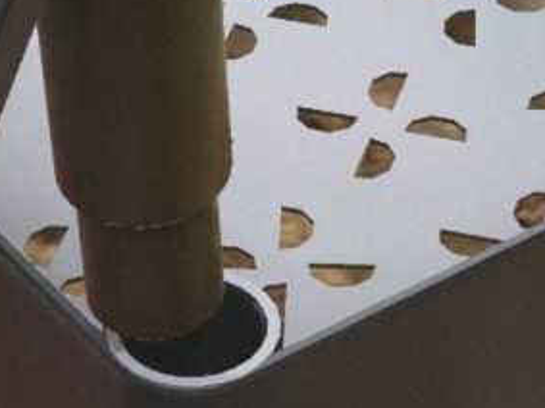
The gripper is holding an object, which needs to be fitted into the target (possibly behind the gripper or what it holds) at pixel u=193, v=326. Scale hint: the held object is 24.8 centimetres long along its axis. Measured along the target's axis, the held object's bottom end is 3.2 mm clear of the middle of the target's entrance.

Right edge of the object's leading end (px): (225, 289)
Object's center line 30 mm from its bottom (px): (134, 64)
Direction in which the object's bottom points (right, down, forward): [0.05, 0.69, 0.73]
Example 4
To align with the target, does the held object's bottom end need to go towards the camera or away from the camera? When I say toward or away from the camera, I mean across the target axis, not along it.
Towards
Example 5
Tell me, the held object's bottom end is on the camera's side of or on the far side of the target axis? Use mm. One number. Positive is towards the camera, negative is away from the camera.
-1.4
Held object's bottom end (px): (155, 293)
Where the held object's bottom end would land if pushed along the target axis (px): (156, 318)
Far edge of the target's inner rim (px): (191, 279)
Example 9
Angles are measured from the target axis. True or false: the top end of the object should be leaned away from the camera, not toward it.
True
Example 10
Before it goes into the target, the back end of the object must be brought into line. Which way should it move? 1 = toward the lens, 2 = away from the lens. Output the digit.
2
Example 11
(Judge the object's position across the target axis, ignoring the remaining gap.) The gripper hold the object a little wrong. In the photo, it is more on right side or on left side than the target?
Left side
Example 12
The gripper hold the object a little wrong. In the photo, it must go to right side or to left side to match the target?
Right side
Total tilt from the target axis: 5 deg
